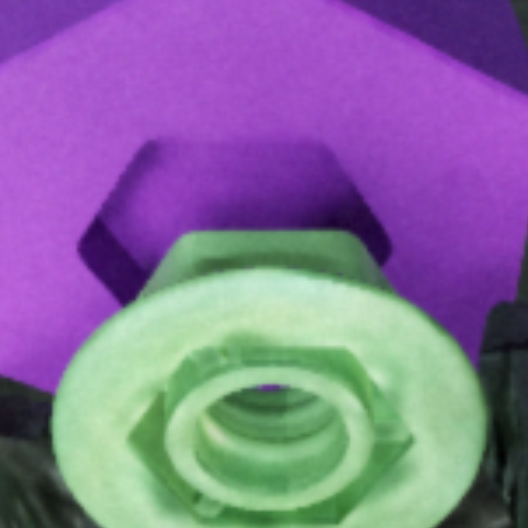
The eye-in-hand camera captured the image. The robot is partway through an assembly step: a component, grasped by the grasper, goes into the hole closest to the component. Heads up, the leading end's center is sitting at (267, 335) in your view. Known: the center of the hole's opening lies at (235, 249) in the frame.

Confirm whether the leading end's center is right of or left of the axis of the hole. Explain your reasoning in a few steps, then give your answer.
Leading end at (267, 335), hole at (235, 249)
Gap along the axis ≈ 10.3 mm
Pushed straight in, it lands at (266, 256)
Its miss has a component of 31.8 px right
Scale that way ≈ 10.47 px/mm
Offset = 31.8 / 10.47 = 3.0 mm
So: Right
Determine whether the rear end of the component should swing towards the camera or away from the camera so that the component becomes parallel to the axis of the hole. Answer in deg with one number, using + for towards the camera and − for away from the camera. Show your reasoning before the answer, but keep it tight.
If it were straight, the component would be seen about 46° from end-on
It's seen about 43° from end-on
Its rear end leans 46 - 43 = 3° towards the camera, so its leading end points away from the camera
So: -3
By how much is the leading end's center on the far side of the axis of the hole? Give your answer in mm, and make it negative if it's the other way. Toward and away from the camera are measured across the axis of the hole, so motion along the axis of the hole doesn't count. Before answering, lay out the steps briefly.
Leading end at (267, 335), hole at (235, 249)
Gap along the axis ≈ 10.3 mm
Pushed straight in, it lands at (266, 256)
Its miss has a component of 6.2 px away from the camera
Scale that way ≈ 7.84 px/mm
Offset = 6.2 / 7.84 = 0.8 mm
So: 0.8
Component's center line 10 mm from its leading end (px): (269, 420)
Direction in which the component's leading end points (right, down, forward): [-0.01, -0.53, 0.85]
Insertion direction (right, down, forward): [0.00, -0.58, 0.81]
